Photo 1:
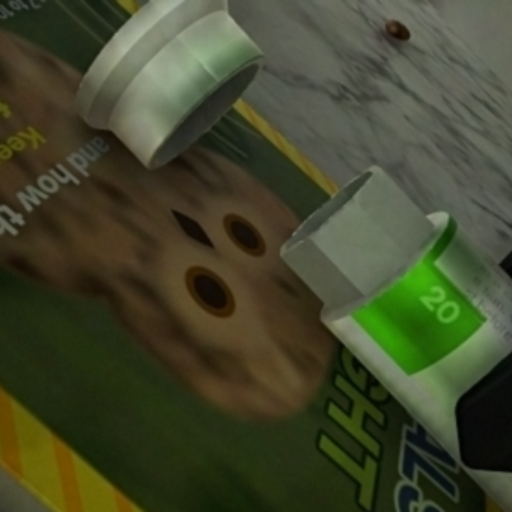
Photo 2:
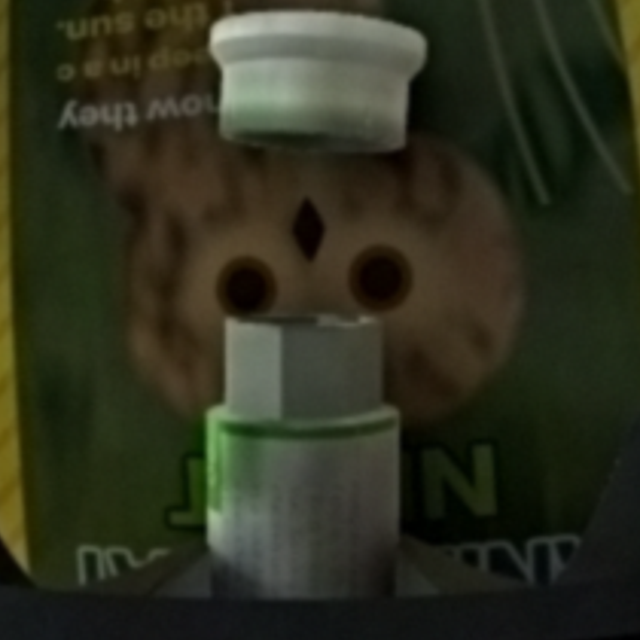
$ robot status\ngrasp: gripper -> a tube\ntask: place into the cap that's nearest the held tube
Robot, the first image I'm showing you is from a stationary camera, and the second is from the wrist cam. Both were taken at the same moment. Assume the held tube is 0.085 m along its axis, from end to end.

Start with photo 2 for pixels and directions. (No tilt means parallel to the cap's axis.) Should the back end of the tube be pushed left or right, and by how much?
Left, 4°
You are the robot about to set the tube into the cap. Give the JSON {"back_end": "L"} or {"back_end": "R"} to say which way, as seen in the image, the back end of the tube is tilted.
{"back_end": "R"}
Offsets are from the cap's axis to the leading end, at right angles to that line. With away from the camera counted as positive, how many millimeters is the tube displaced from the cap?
-4.4 mm
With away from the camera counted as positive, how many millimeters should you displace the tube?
4.4 mm
